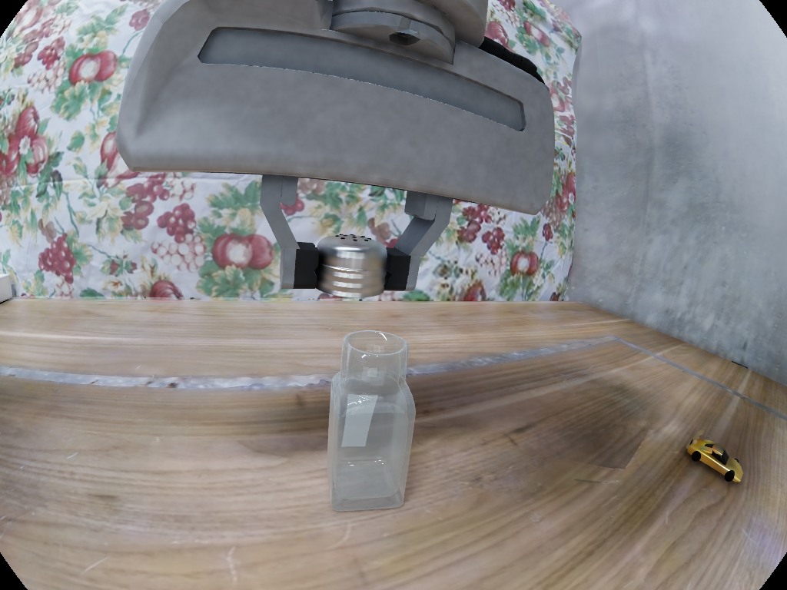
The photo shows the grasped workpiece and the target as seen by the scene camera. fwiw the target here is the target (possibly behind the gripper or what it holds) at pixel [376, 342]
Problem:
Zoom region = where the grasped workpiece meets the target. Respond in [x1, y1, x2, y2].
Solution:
[260, 160, 490, 390]
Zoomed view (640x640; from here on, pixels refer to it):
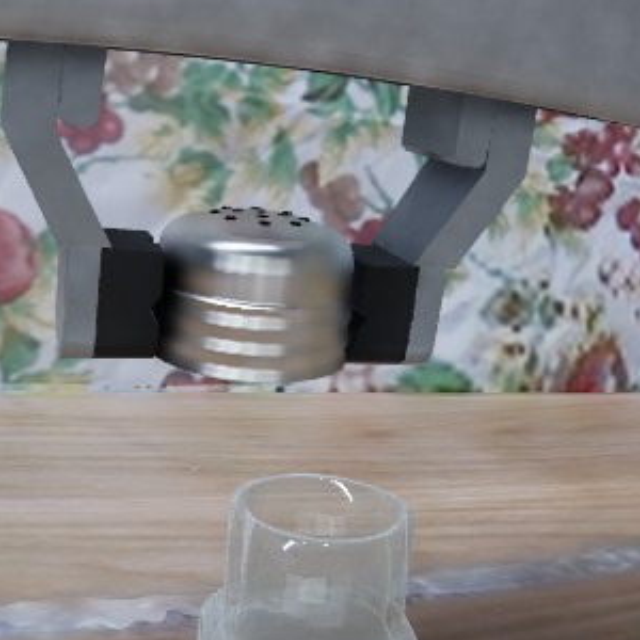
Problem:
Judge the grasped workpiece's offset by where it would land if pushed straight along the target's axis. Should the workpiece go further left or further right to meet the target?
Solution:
right
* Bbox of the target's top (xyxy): [229, 473, 415, 545]
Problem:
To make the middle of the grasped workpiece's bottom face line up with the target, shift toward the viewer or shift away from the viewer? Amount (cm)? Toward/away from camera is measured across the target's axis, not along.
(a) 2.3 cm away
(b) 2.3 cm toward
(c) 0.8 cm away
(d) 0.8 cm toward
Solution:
d
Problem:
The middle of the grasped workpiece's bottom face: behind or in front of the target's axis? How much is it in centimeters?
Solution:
Behind, 0.8 cm
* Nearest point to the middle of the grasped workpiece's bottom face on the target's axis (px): (336, 367)
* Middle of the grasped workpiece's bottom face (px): (246, 348)
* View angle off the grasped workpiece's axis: 73°
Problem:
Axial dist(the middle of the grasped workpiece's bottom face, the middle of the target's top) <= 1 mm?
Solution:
No
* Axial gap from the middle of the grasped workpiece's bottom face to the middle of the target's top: 2.3 cm
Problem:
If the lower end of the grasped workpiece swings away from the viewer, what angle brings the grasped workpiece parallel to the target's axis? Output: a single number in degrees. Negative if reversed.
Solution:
-5
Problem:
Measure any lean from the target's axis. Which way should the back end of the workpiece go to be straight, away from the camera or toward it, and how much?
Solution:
Away from the camera, 5 degrees.
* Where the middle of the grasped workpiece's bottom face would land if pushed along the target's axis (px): (236, 481)
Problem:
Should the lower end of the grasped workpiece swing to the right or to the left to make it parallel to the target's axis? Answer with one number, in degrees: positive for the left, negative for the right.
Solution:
-1
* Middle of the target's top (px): (322, 506)
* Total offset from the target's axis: 1.6 cm
